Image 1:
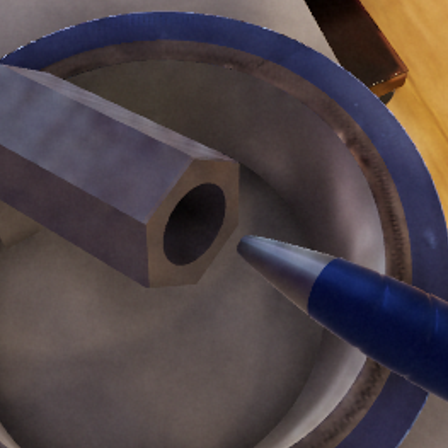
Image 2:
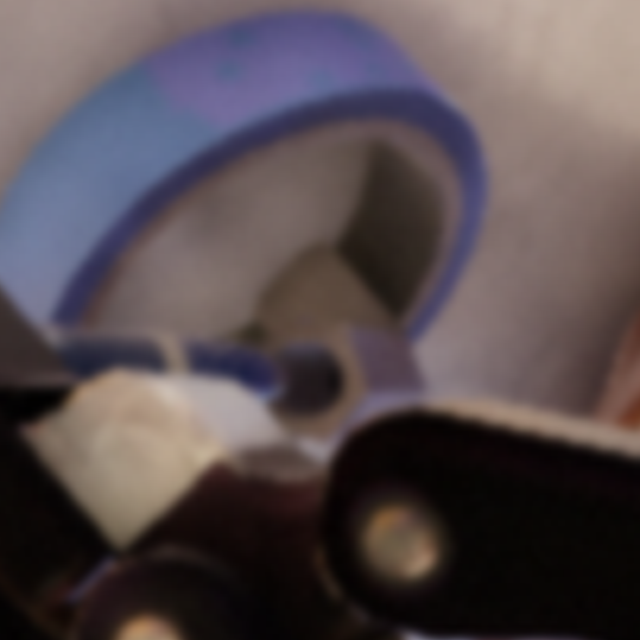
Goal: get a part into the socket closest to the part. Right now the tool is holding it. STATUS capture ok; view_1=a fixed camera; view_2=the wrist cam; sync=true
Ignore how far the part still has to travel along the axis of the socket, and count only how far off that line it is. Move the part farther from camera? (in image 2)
No
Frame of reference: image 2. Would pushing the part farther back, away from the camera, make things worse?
Yes
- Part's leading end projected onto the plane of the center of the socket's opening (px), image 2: x=295, y=378
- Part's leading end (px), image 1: x=243, y=244
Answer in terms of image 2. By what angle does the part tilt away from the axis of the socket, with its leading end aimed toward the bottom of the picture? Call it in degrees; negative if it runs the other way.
0
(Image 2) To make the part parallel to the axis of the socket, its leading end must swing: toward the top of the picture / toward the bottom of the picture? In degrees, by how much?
0°
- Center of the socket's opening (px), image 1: x=195, y=224
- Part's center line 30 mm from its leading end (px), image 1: x=436, y=345
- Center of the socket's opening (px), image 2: x=305, y=379
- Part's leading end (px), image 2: x=280, y=378
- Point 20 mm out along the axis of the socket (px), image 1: x=310, y=285
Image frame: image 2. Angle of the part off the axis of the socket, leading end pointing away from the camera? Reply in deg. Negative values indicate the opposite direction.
0
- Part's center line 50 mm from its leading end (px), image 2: x=147, y=376
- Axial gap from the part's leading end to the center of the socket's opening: 7.4 mm
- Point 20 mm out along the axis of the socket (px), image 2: x=263, y=378
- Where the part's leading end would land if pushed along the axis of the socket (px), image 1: x=202, y=223
